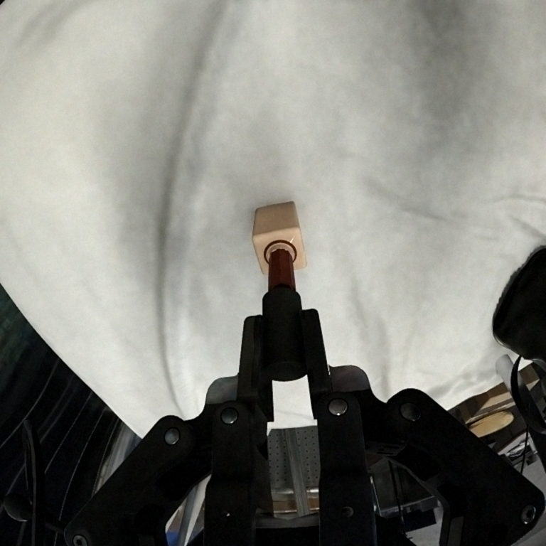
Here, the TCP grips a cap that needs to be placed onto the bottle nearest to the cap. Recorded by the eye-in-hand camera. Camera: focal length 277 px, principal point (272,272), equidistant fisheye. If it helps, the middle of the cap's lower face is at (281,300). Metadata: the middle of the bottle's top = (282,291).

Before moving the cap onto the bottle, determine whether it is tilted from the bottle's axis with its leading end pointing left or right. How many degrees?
1° left

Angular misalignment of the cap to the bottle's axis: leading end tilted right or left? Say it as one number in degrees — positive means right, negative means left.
-1

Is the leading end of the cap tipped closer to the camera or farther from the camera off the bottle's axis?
Closer

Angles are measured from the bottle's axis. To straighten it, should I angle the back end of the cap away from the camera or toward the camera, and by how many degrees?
Toward the camera, 9 degrees
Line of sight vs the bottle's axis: 39°
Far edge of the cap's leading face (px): (282,312)
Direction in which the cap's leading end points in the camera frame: [-0.03, -0.69, 0.72]
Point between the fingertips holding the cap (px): (283,327)
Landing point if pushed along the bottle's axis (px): (281,290)
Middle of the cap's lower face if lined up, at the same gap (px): (282,301)
